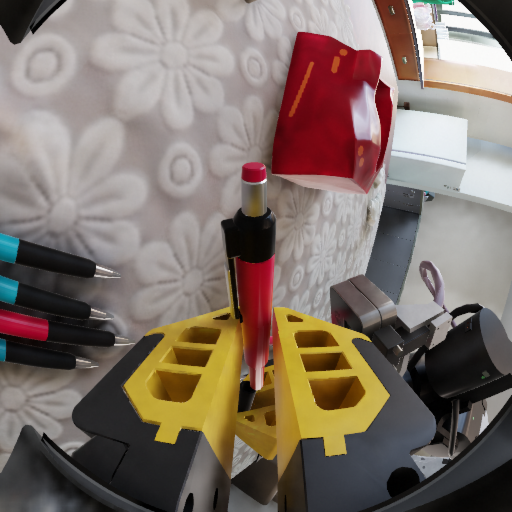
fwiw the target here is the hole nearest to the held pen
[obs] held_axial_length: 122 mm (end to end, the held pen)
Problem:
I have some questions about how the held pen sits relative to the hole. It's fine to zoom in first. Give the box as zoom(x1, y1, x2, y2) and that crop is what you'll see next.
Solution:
zoom(210, 330, 310, 430)
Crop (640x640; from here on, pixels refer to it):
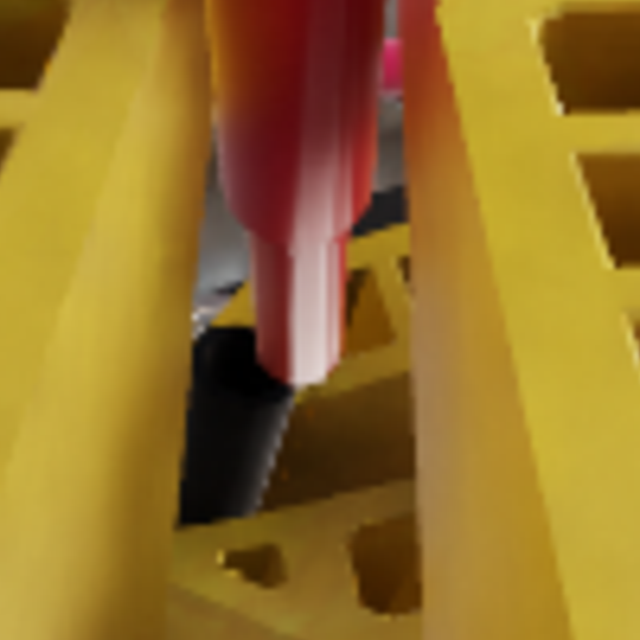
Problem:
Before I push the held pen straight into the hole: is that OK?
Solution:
No. Swing the held pen's rear end 6° right and 21° to the far side, pivoting on its leading end. Move the held pen 4.2 mm left and 1.9 mm to the far side. Then push it straight in.
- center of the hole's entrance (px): (245, 363)
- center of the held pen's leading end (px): (299, 346)
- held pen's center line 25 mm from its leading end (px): (297, 236)
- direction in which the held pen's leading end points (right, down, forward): [0.01, 0.75, 0.66]
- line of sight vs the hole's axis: 39°
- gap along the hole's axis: 6.7 mm
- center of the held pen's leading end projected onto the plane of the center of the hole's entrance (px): (286, 390)
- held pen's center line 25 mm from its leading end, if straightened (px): (357, 153)
